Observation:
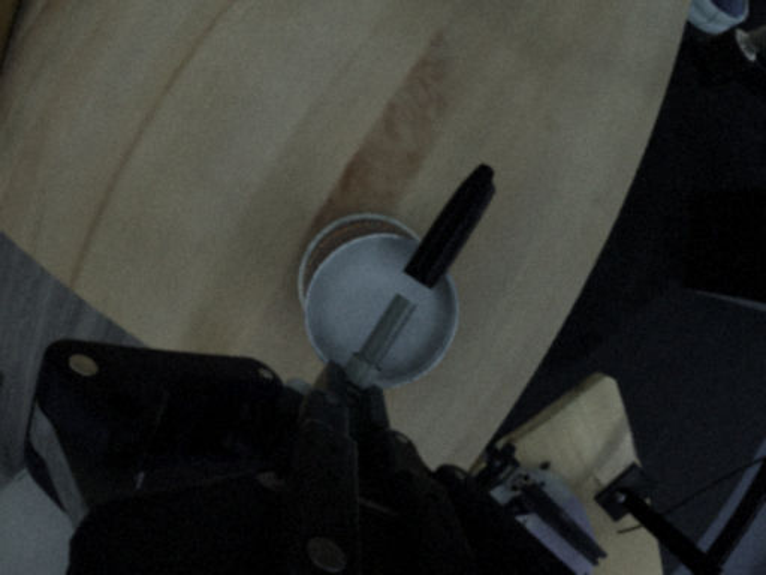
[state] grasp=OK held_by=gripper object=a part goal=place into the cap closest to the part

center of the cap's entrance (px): [416, 280]
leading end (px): [406, 299]
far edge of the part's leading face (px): [406, 299]
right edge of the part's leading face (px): [417, 306]
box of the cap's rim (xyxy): [404, 273, 428, 288]
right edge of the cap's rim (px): [428, 288]
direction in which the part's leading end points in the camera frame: [0.54, -0.84, 0.02]
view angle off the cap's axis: 90°
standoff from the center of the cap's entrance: 8 mm
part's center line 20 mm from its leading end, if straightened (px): [377, 345]
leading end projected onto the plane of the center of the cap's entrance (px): [418, 281]
